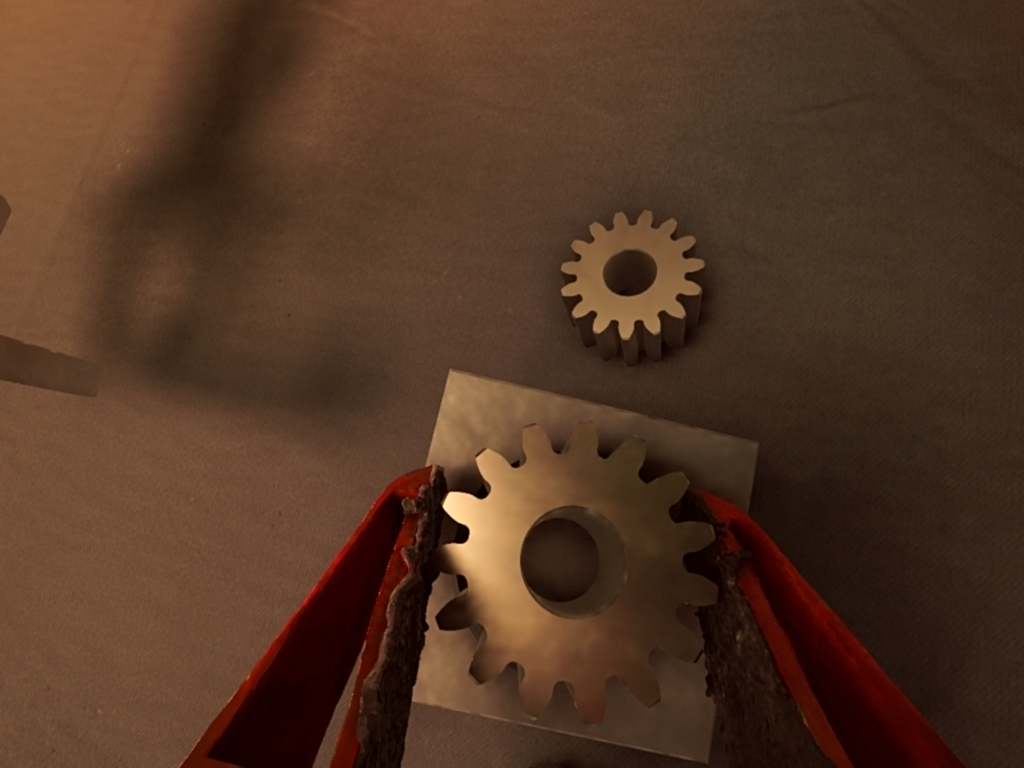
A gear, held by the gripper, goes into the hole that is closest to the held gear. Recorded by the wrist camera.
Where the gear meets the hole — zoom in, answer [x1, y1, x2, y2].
[410, 328, 850, 768]
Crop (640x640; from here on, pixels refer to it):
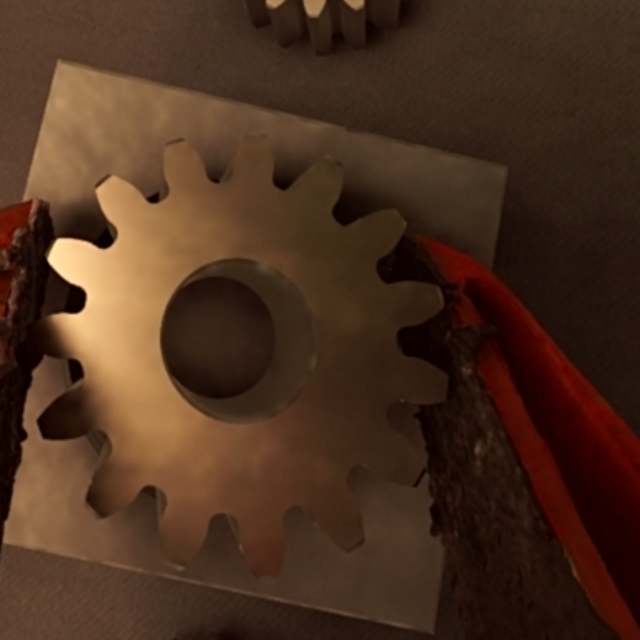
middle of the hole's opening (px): [221, 341]
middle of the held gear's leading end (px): [216, 336]
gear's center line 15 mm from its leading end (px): [228, 337]
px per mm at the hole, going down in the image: 7.7

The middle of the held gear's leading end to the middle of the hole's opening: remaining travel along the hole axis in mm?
Unclear when looking along the axis: probably 0 to 11 mm. A side view would help.
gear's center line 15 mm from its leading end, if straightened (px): [238, 361]
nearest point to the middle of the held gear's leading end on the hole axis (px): [227, 347]
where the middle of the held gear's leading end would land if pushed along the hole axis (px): [211, 330]

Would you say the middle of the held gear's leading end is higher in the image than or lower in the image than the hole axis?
higher

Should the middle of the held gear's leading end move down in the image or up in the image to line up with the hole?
down

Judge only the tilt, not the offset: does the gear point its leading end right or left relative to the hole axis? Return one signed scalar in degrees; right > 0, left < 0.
4.0

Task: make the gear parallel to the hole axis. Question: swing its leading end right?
no

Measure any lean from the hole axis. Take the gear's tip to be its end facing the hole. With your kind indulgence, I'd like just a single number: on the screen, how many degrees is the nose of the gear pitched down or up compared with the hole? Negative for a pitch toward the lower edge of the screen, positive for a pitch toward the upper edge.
-9.6°
